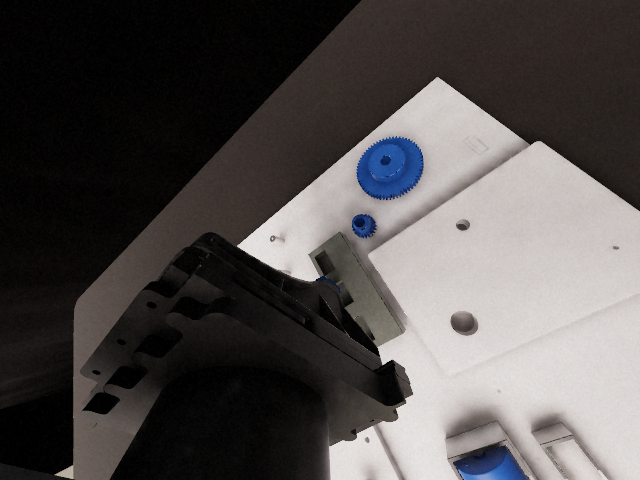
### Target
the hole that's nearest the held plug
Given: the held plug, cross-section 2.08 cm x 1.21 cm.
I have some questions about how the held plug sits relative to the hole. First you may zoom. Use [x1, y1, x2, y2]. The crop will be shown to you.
[280, 250, 380, 350]
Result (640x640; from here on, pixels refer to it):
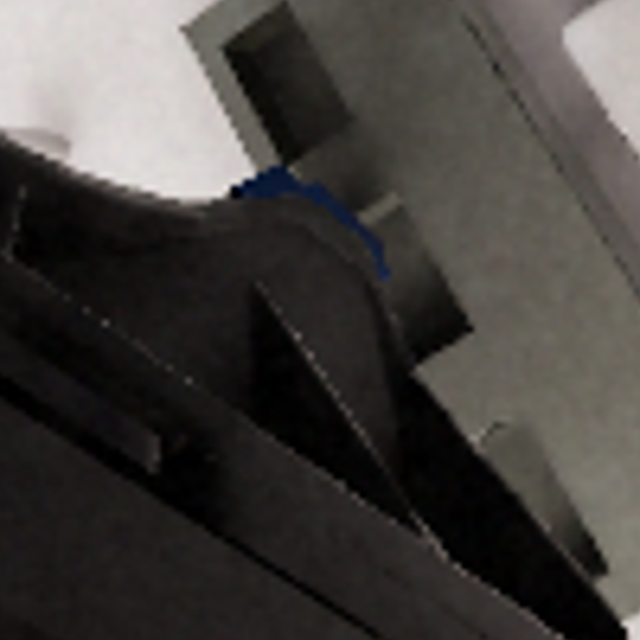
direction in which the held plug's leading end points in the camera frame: [0.39, -0.03, 0.92]
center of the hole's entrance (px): (395, 282)
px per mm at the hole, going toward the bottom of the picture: 7.3
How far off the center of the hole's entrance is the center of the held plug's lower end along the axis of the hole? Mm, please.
Can't tell exactly at this size: about 0 to 14 mm. A closer look would help.
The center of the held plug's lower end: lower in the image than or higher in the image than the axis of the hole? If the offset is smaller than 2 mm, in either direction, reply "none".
higher
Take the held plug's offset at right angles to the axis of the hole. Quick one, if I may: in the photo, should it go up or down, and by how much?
Down, 7.4 mm
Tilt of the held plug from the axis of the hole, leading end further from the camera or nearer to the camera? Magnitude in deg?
Can't tell exactly from this view: probably between 15 degrees nearer and 14 degrees further. I'd look again from closer, or from another side.
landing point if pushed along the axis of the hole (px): (349, 231)
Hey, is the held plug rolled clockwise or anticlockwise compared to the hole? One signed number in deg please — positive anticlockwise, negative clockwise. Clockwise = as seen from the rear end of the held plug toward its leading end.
14
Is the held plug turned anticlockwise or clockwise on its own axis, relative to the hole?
anticlockwise
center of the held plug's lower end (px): (333, 231)
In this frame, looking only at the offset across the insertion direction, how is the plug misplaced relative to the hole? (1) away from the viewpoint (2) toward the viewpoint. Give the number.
1
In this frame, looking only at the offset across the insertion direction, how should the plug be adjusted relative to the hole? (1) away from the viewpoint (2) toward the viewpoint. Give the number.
2
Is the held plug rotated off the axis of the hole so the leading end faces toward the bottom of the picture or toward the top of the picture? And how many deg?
Can't tell exactly from this view: somewhere between 26 degrees up and 3 degrees down. I'd look again from closer, or from another side.
